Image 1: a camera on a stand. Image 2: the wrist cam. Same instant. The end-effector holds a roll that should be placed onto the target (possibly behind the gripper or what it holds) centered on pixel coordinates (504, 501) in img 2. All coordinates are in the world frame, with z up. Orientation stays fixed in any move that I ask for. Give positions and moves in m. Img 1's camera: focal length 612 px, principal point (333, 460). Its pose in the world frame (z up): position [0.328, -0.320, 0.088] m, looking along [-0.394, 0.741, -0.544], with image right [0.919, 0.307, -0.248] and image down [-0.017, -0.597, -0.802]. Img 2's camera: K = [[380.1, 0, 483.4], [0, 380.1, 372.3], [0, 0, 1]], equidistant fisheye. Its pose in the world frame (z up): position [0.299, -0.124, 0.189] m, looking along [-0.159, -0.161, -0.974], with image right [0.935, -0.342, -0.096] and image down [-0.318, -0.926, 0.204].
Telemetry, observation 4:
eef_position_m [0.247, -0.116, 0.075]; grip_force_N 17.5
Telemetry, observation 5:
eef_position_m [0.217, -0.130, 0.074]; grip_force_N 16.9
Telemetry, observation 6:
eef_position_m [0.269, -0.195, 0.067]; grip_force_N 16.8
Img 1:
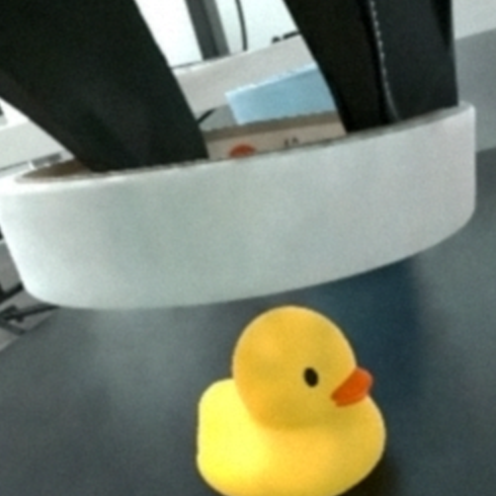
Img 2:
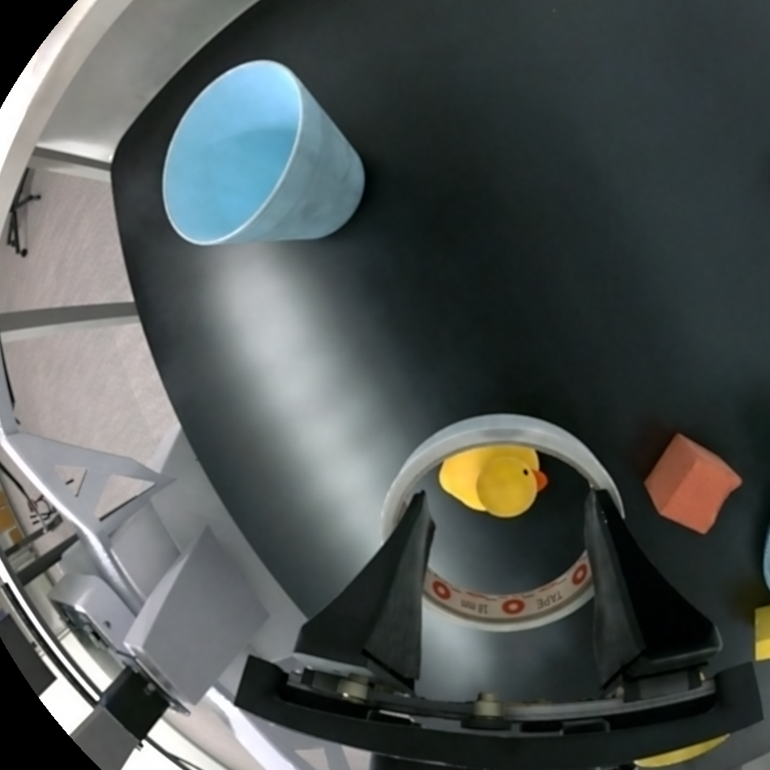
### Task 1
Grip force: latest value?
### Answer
16.8 N

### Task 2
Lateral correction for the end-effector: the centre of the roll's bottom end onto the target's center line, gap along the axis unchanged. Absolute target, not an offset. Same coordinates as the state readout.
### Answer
[0.269, -0.196, 0.067]

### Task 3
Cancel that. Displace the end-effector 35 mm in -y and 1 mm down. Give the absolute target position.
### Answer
[0.269, -0.230, 0.066]
